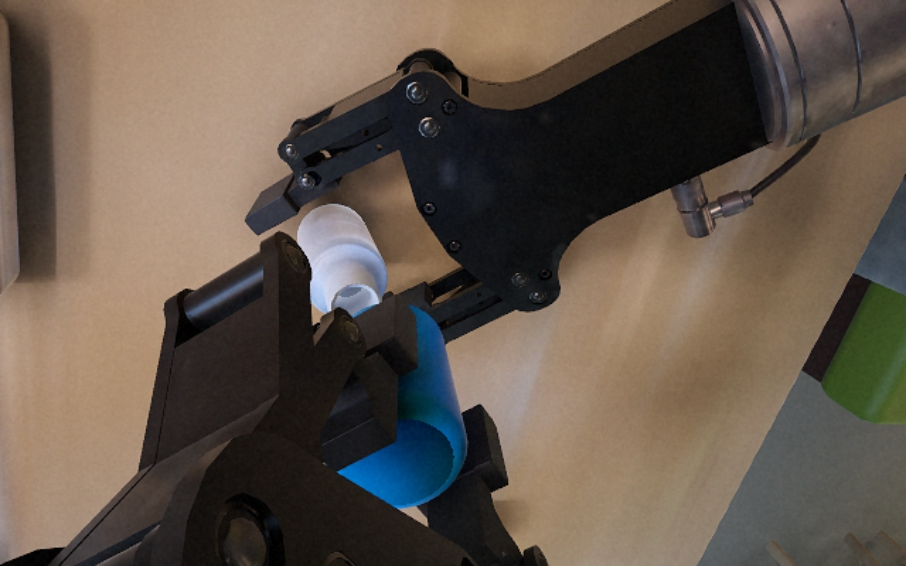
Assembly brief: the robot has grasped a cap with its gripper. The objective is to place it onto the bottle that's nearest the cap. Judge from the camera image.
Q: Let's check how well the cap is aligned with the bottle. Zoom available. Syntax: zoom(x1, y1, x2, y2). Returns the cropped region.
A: zoom(200, 150, 570, 520)
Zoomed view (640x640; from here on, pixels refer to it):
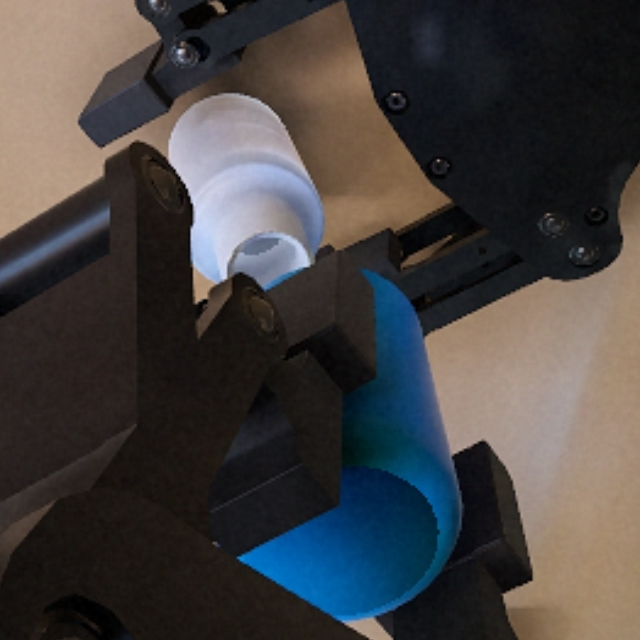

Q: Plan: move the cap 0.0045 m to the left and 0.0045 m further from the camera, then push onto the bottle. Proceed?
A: Not yet. Tilt the cap's back end 9.1 degrees to the right and 2.8 degrees further from the camera, pivoting on its leading end. Then make that move, and slide it straight on.

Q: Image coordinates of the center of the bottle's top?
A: [268, 269]

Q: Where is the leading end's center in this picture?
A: [328, 348]

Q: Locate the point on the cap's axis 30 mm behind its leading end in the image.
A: [338, 495]

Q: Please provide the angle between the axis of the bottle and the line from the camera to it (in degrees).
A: 28.3 degrees

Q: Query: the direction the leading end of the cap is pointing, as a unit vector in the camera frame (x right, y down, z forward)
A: [-0.14, -0.42, 0.90]

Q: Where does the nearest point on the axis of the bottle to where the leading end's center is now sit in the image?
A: [306, 385]

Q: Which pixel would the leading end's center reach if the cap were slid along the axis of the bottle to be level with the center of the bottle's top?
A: [286, 238]
